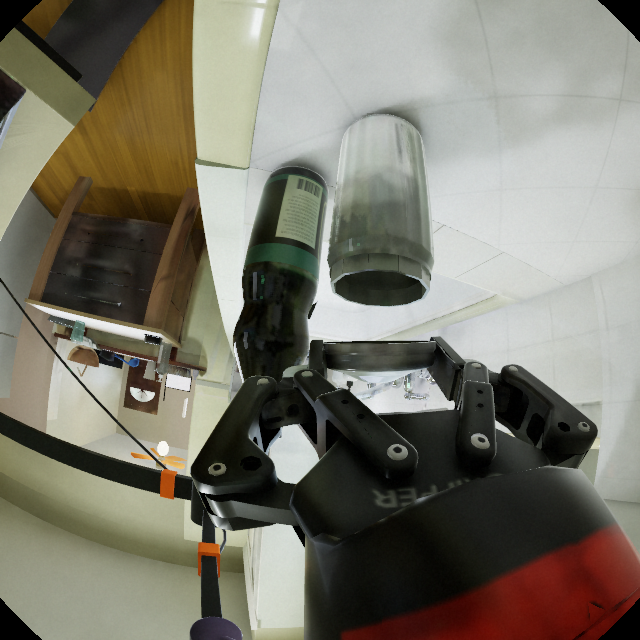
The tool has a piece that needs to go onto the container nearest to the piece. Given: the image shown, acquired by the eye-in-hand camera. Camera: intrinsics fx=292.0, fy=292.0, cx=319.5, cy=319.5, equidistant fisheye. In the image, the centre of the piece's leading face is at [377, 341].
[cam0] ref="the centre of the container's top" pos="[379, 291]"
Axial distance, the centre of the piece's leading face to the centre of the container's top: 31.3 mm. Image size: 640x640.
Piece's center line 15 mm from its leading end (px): [377, 367]
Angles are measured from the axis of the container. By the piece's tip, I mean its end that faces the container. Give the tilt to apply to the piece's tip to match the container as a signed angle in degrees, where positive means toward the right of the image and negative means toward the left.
+5°
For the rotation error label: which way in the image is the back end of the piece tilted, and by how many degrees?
Right, 5°
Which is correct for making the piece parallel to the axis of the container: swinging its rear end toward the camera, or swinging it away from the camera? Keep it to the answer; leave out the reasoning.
Toward
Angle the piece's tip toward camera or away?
away
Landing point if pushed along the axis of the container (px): [380, 291]
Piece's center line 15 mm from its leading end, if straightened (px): [375, 367]
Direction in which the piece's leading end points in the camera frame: [-0.01, -1.00, 0.05]
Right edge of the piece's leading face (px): [435, 340]
